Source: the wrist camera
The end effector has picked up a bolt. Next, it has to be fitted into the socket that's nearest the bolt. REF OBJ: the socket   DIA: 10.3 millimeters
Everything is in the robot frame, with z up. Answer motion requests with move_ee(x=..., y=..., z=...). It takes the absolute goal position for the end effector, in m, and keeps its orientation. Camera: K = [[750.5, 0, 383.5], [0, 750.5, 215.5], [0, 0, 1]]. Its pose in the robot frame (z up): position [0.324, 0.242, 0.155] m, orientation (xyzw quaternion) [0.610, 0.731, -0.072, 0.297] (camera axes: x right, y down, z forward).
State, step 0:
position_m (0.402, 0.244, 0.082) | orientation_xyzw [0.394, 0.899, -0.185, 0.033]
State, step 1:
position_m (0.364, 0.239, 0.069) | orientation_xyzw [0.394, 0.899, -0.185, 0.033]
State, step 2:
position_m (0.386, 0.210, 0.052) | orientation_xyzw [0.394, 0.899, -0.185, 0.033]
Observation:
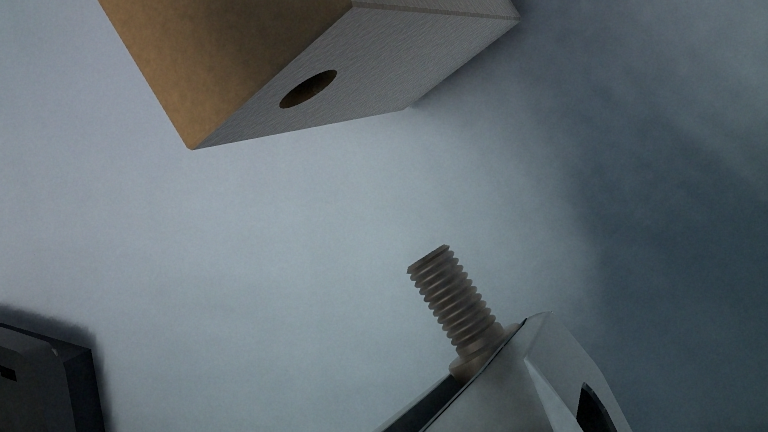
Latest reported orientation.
[0.394, 0.899, -0.185, 0.033]
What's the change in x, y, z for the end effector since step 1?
(0.022, -0.029, -0.017)
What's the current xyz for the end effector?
(0.386, 0.210, 0.052)
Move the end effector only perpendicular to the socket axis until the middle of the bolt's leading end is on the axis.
move_ee(x=0.386, y=0.210, z=0.055)
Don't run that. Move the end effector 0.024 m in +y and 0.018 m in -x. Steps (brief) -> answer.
Now at (0.386, 0.210, 0.052)
Move by (-0.018, 0.024, 0.000)
x: 0.386 - 0.018 = 0.368
y: 0.210 + 0.024 = 0.234
z: 0.052 + 0.000 = 0.052
Answer: move_ee(x=0.368, y=0.234, z=0.052)
